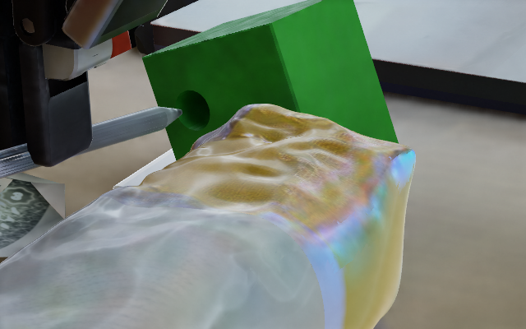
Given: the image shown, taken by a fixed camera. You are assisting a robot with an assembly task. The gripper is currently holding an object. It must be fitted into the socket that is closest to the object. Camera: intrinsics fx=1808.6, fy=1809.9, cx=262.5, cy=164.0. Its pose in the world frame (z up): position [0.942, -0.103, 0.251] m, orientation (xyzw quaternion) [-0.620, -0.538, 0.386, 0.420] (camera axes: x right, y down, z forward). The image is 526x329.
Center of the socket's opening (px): (192, 110)
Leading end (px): (179, 112)
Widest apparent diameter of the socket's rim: 42 px
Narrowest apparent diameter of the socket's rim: 32 px
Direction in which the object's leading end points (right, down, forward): [0.55, -0.20, 0.81]
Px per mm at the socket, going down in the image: 3.1
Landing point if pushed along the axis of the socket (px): (193, 105)
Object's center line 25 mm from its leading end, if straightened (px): (131, 134)
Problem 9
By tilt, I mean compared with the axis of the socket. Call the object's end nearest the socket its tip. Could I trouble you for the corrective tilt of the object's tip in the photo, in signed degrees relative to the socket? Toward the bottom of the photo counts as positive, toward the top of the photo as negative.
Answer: -5°
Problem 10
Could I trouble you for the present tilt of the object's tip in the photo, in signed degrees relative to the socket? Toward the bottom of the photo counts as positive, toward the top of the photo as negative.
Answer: +5°
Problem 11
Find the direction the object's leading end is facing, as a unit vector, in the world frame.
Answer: [-0.76, 0.64, -0.11]
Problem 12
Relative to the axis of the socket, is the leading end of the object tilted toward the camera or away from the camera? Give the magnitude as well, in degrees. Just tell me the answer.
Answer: 4° away
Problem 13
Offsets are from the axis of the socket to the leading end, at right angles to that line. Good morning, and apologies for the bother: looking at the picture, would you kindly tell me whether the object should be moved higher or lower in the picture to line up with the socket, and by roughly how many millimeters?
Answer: Lower, by 1.2 mm
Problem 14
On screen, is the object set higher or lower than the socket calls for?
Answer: higher
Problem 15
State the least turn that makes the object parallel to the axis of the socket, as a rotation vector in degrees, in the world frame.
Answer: [4, 5, -1]
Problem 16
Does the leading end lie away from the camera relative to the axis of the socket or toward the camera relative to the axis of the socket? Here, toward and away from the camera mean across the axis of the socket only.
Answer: Toward
